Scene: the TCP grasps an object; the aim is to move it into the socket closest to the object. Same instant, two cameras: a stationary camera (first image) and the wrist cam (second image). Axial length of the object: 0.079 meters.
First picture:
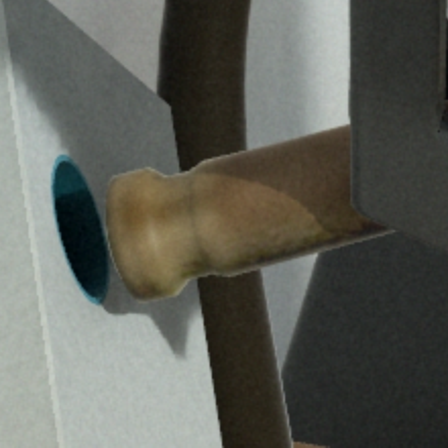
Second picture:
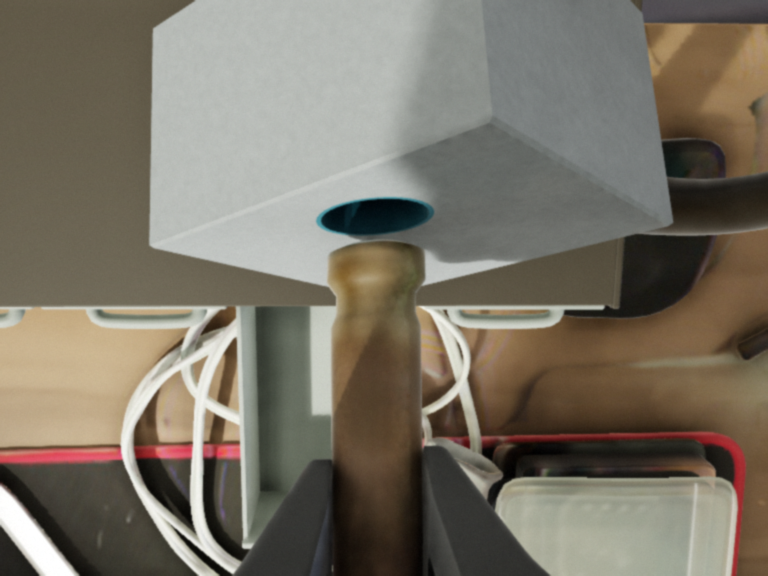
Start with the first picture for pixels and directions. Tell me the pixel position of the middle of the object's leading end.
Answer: x=120, y=241
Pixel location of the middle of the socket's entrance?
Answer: x=80, y=229
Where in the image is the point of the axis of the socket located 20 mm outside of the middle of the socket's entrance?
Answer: x=240, y=184
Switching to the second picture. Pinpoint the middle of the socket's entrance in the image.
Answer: x=374, y=217
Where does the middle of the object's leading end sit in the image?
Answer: x=375, y=248
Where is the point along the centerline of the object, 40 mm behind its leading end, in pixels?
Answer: x=388, y=526
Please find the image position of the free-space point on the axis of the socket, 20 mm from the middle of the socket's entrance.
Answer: x=382, y=351
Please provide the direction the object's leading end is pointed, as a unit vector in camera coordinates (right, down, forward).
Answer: [-0.04, -0.97, 0.22]
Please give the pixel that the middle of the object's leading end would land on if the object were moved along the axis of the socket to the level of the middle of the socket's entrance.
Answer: x=374, y=223
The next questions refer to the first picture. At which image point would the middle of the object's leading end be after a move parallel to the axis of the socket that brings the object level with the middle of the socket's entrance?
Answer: x=89, y=249
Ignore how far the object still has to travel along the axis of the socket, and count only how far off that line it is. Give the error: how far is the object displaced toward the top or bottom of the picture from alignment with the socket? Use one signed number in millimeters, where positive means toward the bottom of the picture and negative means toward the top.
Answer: +2.6 mm
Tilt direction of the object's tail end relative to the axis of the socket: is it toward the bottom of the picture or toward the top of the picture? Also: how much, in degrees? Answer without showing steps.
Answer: down, 1.0 degrees
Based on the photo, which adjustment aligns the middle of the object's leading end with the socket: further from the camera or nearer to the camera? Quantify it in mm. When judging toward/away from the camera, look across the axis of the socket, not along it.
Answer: nearer, 1.3 mm
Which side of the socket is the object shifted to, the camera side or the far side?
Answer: The far side, 1.3 mm.
